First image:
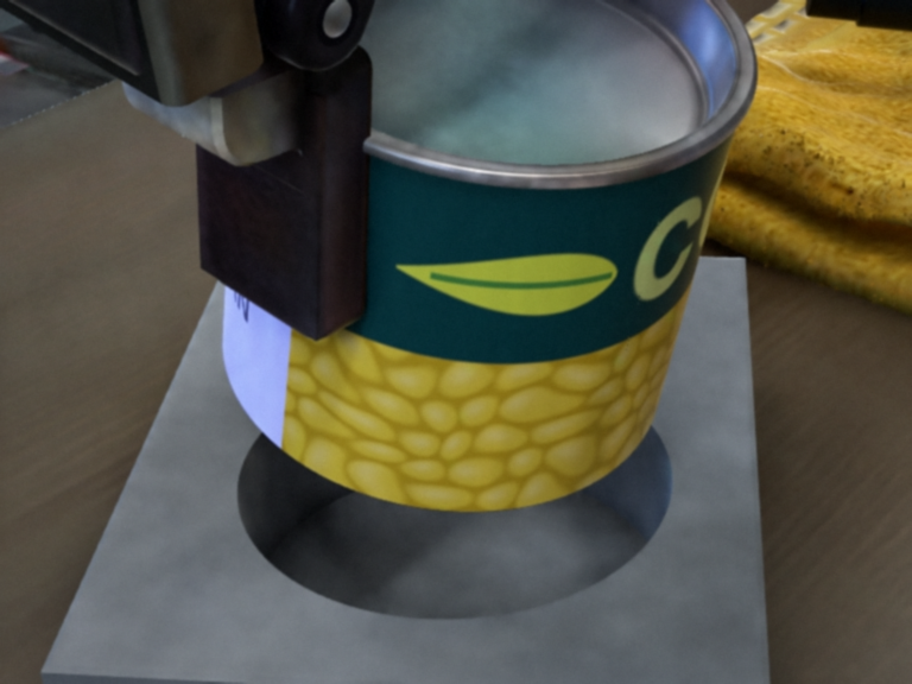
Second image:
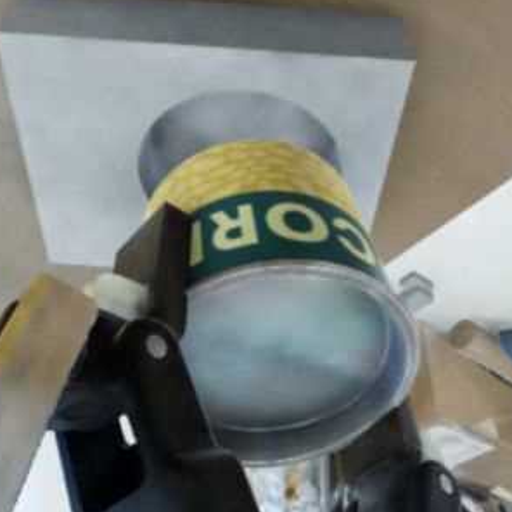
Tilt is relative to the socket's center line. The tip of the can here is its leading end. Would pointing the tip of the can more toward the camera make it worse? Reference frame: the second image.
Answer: No

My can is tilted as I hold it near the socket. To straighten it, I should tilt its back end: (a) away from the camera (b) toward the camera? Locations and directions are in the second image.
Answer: a

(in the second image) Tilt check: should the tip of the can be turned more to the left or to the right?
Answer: right

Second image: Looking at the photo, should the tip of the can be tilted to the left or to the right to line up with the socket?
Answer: To the right.

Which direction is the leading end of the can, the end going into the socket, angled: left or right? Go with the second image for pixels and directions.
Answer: left

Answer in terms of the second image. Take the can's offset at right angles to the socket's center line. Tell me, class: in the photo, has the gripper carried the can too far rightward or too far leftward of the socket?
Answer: It has carried it too far rightward.

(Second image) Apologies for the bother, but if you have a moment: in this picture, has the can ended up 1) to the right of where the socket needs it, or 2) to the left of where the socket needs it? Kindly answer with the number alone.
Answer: 1

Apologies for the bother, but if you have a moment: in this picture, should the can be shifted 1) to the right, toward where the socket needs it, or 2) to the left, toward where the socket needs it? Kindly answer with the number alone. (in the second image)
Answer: 2
